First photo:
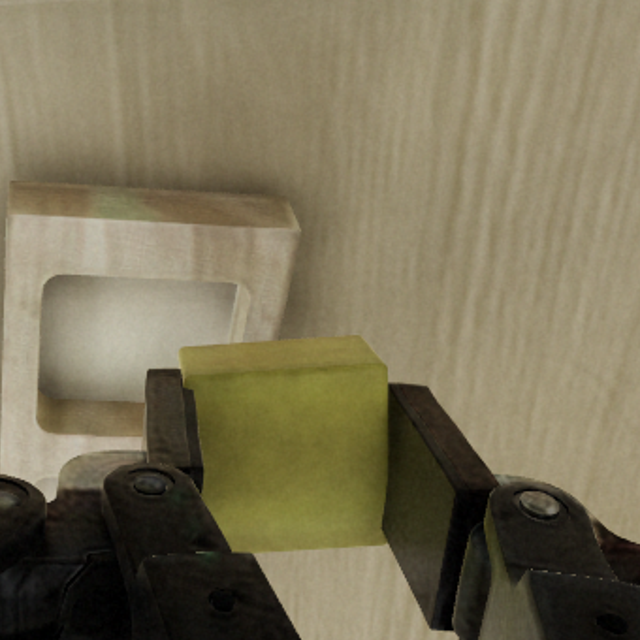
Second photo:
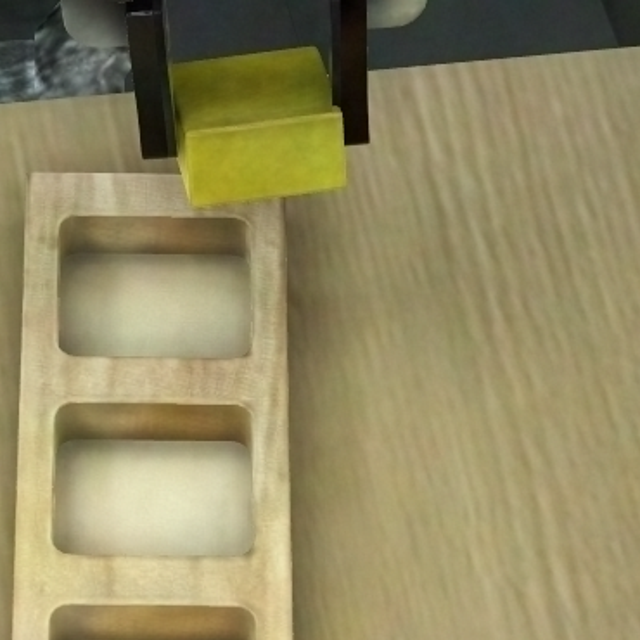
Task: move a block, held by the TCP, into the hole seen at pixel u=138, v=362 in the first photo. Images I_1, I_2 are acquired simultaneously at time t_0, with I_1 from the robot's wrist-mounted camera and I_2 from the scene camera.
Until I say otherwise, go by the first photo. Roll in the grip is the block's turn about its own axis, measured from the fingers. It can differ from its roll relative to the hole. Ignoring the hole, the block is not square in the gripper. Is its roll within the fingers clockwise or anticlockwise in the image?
Anticlockwise

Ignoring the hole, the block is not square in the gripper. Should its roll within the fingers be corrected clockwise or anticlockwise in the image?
Clockwise

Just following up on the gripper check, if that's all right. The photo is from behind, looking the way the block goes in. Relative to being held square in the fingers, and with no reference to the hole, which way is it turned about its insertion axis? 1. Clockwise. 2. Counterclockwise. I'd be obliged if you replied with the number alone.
2

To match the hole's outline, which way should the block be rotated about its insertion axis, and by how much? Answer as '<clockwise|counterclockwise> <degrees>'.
clockwise 9

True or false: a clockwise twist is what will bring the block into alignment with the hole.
True

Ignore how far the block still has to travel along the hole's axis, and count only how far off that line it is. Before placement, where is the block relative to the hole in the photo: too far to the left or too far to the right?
It's too far to the right.

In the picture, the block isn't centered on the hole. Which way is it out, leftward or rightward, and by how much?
Rightward, 21.9 mm

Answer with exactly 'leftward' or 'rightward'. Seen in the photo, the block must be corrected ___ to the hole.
leftward

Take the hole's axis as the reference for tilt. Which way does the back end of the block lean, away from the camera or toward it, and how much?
Toward the camera, 19 degrees.

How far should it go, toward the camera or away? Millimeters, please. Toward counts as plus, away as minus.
-1.8 mm

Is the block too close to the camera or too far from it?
Too close

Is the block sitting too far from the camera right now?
No
